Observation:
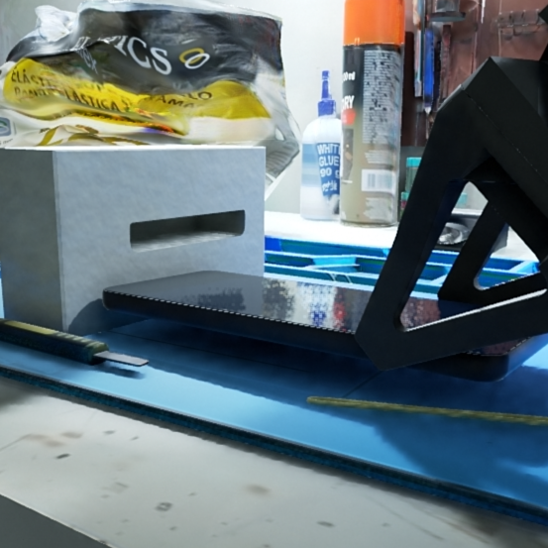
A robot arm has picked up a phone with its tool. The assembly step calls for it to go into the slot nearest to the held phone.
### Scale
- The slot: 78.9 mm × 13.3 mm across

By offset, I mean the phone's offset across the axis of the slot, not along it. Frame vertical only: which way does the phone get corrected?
Toward the top

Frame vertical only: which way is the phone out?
Toward the bottom

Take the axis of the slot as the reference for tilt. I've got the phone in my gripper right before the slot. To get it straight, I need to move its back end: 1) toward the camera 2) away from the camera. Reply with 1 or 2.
1

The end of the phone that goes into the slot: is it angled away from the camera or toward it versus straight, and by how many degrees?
Toward the camera, 3°

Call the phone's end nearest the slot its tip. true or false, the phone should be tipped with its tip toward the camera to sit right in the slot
false

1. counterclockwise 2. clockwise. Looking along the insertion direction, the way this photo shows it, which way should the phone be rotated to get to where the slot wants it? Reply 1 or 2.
1

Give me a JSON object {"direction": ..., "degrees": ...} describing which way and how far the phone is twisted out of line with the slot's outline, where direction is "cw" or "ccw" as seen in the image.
{"direction": "cw", "degrees": 2}

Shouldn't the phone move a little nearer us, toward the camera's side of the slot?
No
